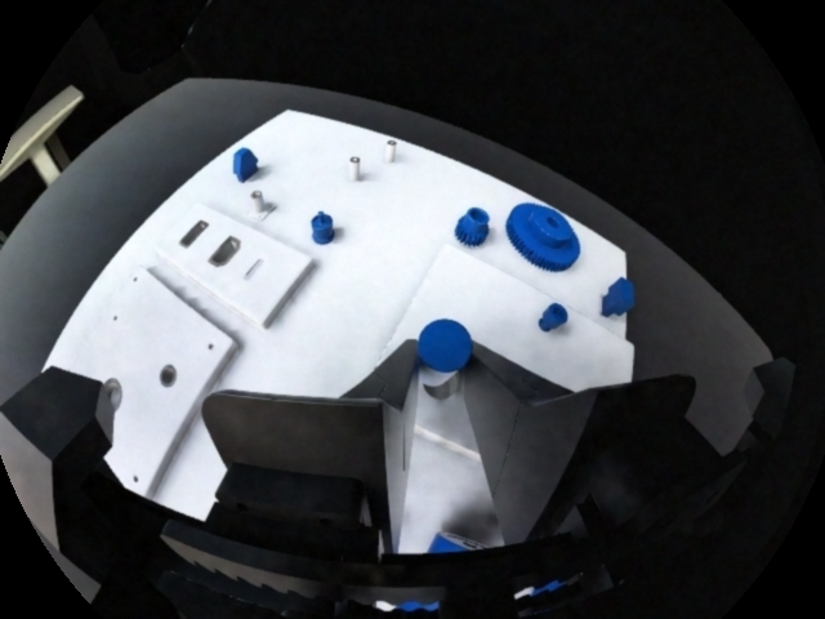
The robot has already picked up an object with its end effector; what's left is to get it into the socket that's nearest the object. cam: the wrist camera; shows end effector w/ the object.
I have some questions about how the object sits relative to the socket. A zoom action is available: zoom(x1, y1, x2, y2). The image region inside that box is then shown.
zoom(370, 300, 510, 440)
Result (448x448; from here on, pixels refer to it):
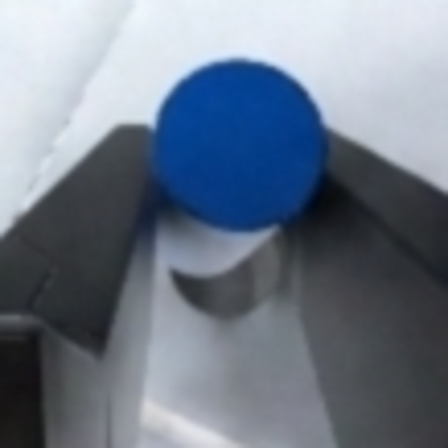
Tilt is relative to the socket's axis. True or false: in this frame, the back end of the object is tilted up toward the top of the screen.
False
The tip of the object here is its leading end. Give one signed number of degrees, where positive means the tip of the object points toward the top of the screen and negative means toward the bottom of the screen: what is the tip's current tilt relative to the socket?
8.5
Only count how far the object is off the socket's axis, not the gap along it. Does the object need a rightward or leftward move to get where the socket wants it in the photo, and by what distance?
Rightward, 5.7 mm
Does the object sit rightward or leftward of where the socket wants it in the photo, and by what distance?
Leftward, 5.7 mm
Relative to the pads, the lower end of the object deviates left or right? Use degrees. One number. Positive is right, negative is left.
1.0
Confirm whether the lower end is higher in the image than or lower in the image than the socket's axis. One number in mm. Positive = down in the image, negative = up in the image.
-3.5
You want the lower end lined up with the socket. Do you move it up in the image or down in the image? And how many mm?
3.5 mm down
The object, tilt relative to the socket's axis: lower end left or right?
right
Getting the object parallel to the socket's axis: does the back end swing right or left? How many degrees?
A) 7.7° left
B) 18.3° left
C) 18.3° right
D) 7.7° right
D
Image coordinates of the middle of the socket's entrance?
[225, 262]
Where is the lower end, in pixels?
[201, 219]
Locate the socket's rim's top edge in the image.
[223, 207]
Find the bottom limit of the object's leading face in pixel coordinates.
[201, 276]
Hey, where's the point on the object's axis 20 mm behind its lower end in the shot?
[213, 196]
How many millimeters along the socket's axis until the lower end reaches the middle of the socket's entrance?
10.1 mm
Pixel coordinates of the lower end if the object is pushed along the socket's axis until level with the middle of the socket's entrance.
[187, 238]
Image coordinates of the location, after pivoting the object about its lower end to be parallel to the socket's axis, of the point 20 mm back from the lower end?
[234, 172]
